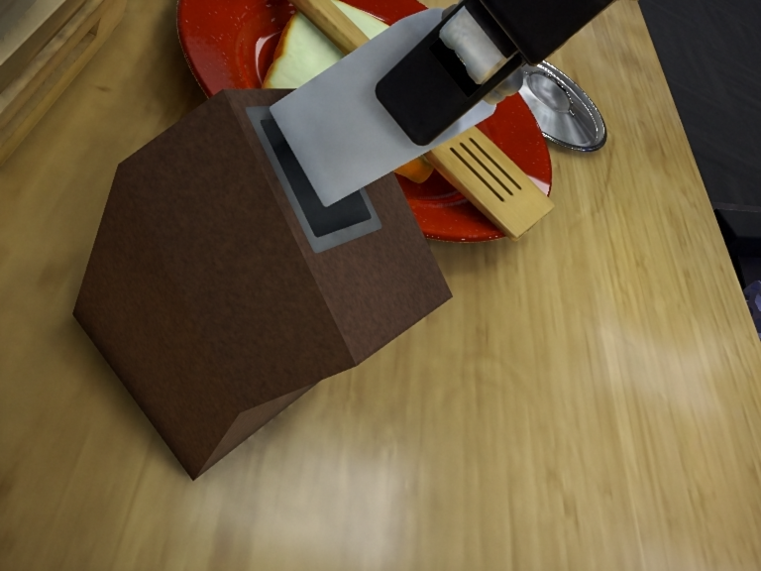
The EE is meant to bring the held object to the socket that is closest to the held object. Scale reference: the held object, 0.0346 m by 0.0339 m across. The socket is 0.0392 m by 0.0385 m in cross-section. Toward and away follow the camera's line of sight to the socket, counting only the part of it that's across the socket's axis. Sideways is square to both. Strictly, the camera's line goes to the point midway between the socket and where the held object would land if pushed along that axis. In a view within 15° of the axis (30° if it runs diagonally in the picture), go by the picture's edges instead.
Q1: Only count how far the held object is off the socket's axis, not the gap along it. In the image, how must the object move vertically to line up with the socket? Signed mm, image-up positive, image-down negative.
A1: -7 mm
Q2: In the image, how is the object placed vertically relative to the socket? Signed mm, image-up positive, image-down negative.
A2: +7 mm
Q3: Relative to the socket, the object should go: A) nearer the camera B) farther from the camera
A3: A
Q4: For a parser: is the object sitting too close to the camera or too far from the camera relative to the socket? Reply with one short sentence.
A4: It is too far from the camera.
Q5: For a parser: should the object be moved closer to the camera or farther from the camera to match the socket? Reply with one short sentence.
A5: It should be moved closer to the camera.
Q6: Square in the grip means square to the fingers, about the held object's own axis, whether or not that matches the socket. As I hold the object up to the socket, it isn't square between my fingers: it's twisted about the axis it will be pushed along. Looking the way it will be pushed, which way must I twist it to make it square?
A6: Counterclockwise
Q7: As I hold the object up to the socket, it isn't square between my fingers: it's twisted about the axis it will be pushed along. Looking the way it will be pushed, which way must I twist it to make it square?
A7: Counterclockwise
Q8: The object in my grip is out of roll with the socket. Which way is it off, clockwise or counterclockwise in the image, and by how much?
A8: Counterclockwise, by 7°.
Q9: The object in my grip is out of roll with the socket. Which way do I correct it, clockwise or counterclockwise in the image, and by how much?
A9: Clockwise, by 7°.
